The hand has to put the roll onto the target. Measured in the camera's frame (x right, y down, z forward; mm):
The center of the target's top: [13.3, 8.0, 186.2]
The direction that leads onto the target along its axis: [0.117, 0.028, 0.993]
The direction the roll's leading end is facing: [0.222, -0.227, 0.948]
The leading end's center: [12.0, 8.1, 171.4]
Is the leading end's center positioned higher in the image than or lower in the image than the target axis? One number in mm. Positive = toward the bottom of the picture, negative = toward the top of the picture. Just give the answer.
+0.5
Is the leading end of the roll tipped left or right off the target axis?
Right
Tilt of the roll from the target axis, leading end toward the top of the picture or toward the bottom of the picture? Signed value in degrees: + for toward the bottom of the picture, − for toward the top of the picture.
-14.7
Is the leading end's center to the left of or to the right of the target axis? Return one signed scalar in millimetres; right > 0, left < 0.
+0.5
